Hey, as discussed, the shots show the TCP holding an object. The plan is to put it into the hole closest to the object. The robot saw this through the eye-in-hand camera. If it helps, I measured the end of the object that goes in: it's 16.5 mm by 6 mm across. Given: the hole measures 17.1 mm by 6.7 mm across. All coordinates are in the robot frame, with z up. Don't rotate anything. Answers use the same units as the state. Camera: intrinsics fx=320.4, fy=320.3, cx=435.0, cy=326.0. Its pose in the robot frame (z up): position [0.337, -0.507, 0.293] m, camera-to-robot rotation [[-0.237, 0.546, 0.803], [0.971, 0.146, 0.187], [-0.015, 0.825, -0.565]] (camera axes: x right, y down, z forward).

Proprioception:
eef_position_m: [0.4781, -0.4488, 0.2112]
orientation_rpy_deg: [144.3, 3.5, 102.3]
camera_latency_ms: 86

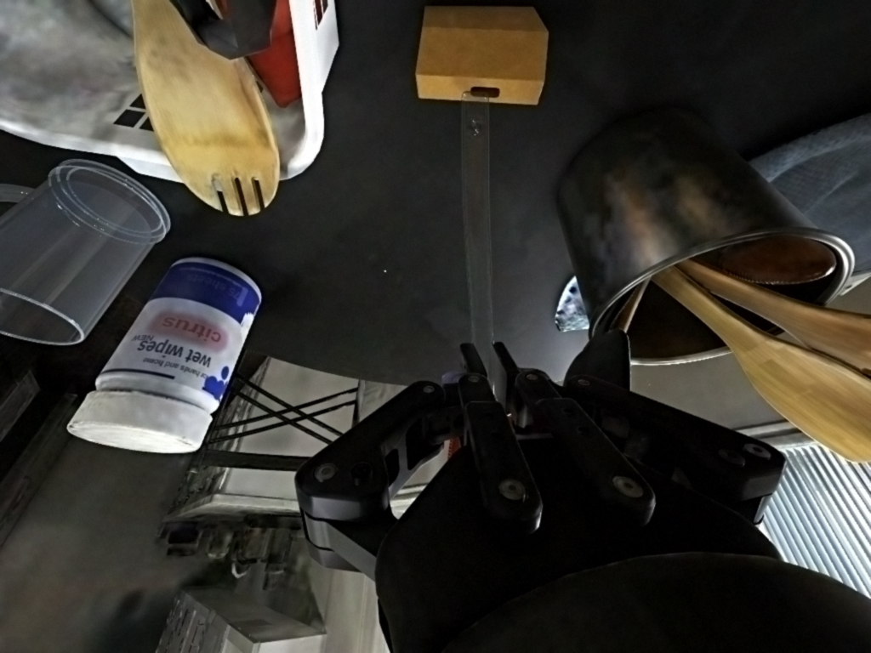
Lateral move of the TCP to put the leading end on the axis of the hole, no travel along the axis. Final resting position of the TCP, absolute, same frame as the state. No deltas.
[0.4767, -0.4436, 0.2119]
